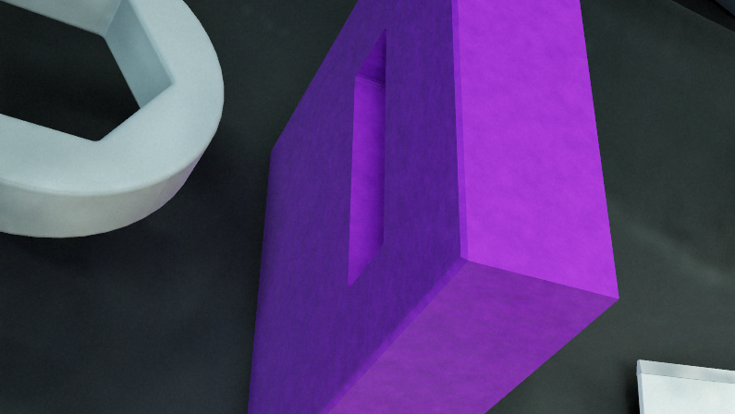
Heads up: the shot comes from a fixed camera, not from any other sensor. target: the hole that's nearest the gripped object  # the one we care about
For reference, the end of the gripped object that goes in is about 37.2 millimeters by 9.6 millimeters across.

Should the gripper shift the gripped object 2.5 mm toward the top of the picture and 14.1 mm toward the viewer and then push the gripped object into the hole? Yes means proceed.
No. That move goes the wrong way. Swing the gripped object's tail end 3° toward the bottom of the picture and 3° away from the viewer, pivoting on its leading end. Move the gripped object 2.5 mm toward the top of the picture and 14.1 mm away from the viewer. Then push it straight in.
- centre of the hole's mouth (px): (367, 152)
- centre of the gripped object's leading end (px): (210, 126)
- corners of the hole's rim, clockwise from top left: (386, 26), (383, 244), (347, 290), (354, 77)
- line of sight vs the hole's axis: 73°
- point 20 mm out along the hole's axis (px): (227, 110)
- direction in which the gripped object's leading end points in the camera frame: [0.80, 0.26, 0.55]
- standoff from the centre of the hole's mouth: 23.7 mm
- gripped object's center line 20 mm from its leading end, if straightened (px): (27, 73)
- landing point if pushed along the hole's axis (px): (393, 178)
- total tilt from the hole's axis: 4°
